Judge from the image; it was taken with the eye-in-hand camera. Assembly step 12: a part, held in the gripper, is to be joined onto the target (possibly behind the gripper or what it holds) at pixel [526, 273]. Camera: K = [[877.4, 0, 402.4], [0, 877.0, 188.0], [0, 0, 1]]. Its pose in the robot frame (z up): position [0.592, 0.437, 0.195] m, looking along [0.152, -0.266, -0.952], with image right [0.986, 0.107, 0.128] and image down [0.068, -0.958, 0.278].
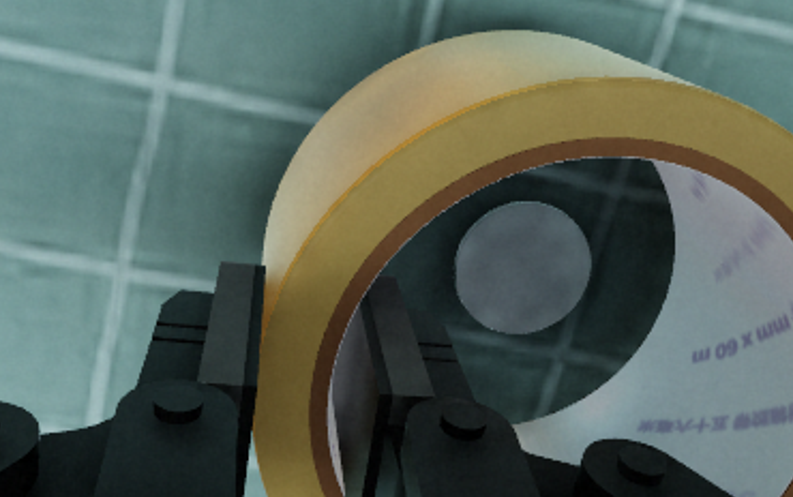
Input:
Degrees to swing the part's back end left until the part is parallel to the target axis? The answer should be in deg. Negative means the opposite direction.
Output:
0
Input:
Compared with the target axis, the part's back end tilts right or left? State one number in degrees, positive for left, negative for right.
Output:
0
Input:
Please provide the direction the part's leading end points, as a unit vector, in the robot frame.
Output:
[0.00, 0.01, -1.00]
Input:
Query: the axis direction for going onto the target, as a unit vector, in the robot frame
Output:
[0.00, 0.00, -1.00]
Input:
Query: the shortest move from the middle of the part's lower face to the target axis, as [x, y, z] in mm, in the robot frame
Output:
[6.0, -1.5, 0.0]
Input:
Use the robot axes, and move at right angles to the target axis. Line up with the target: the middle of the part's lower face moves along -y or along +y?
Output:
-y
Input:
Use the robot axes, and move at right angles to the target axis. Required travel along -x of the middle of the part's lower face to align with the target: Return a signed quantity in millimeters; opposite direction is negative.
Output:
-6.0
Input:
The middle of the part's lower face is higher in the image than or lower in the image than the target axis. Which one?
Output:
higher
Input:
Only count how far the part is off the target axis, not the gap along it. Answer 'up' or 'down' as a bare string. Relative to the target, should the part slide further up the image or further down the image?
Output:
down
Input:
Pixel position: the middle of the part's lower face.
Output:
(499, 265)
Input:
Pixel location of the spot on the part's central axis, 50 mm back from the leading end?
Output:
(577, 391)
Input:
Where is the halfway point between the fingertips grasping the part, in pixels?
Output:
(301, 347)
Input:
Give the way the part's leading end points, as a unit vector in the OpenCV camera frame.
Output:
[-0.12, -0.29, 0.95]
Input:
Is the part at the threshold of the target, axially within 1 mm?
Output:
yes
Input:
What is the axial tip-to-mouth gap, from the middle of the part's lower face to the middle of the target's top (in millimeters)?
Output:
0.4 mm
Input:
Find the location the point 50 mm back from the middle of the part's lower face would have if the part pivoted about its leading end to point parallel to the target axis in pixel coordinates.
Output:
(578, 388)
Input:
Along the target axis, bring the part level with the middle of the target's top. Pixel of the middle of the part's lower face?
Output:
(499, 265)
